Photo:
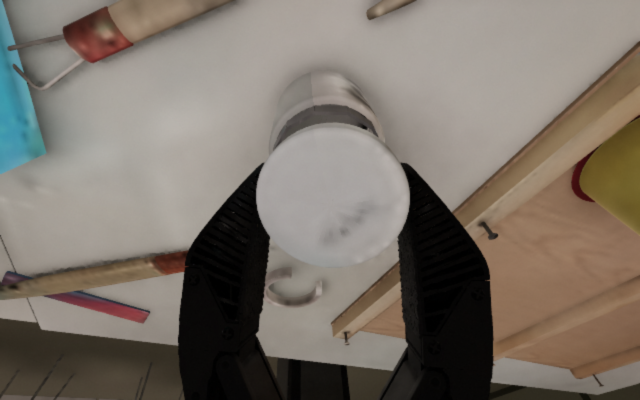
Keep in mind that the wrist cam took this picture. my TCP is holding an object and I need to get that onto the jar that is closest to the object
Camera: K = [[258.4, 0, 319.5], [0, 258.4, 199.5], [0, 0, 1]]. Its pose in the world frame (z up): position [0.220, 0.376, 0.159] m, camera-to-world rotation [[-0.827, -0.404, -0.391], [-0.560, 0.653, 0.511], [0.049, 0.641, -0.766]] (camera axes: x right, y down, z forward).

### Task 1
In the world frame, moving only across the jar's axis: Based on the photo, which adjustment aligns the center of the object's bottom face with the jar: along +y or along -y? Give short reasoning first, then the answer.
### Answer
Move right ≈ 0.3 mm, along [-0.74, -0.67, 0.00]
Move farther from the camera ≈ -2.2 mm, along [-0.67, 0.74, 0.00]
y: 0.3 × -0.67 + -2.2 × 0.74 = -1.8 mm
Answer: -y

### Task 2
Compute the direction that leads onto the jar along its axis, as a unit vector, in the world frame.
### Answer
[0.00, 0.00, -1.00]

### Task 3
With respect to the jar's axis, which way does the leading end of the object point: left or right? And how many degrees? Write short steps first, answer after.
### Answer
Leading end at (332,195)
10 mm back along its center line: (330,205)
If it were straight, that would be at (334,211)
The difference has a component of 2.5 px left
At about 2.59 px/mm, that's 2.5 / 2.59 = 1.0 mm
Its back end leans asin(1.0 / 10) = 6° that way, so its leading end points right
Answer: Right, 6°

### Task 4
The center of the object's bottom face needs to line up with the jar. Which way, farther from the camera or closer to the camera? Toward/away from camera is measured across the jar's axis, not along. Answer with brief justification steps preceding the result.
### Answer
Leading end at (332,195), jar at (328,165)
Gap along the axis ≈ 20.1 mm
Pushed straight on, it lands at (328,169)
Its miss has a component of 3.9 px farther from the camera
Scale that way ≈ 1.77 px/mm
Offset = 3.9 / 1.77 = 2.2 mm
Answer: Closer

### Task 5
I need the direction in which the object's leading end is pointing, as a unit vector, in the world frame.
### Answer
[-0.26, 0.15, -0.95]

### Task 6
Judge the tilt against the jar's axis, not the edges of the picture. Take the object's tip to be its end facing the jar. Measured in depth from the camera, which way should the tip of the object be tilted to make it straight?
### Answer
Toward the camera

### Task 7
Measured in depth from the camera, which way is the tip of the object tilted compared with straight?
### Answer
Away from the camera
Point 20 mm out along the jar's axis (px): (332,191)
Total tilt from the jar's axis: 18°
